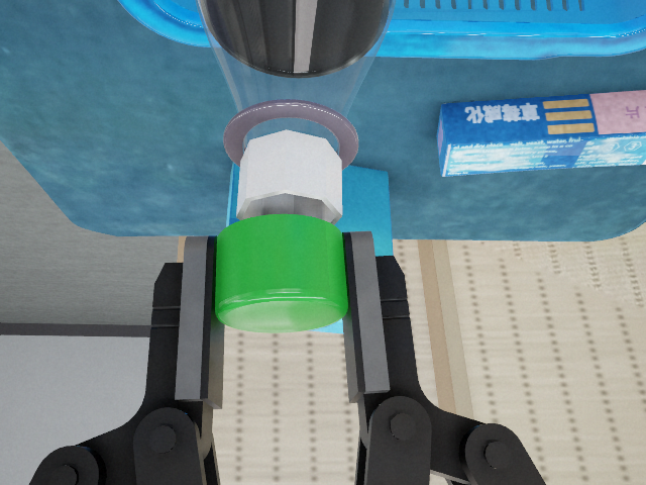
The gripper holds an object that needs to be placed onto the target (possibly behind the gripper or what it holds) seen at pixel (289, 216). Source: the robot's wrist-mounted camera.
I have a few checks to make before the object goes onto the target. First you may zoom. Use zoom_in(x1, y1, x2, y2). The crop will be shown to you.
zoom_in(160, 140, 390, 370)
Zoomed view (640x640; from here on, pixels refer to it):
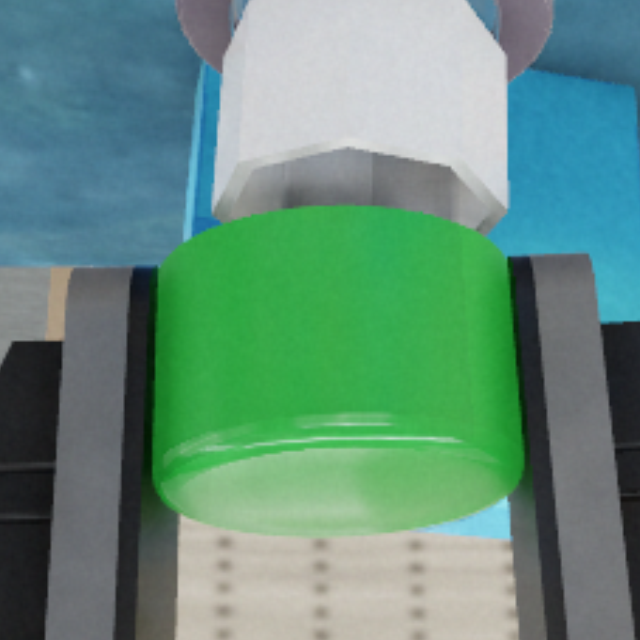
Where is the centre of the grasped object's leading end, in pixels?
(335, 284)
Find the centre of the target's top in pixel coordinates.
(359, 212)
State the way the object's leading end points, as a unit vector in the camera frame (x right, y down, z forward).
[-0.06, -0.91, 0.40]
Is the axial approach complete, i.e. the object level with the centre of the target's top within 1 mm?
no
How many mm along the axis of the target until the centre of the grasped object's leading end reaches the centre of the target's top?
4 mm
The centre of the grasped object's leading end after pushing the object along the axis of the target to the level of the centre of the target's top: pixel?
(336, 240)
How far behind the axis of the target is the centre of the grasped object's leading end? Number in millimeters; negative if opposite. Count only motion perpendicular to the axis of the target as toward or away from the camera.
5
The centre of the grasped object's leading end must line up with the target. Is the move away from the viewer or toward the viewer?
toward
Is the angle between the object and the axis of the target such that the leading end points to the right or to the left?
left
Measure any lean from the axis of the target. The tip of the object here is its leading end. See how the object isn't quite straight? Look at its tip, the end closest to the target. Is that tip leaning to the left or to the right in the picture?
Left
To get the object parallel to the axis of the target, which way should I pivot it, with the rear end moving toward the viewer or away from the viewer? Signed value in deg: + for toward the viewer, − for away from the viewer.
1
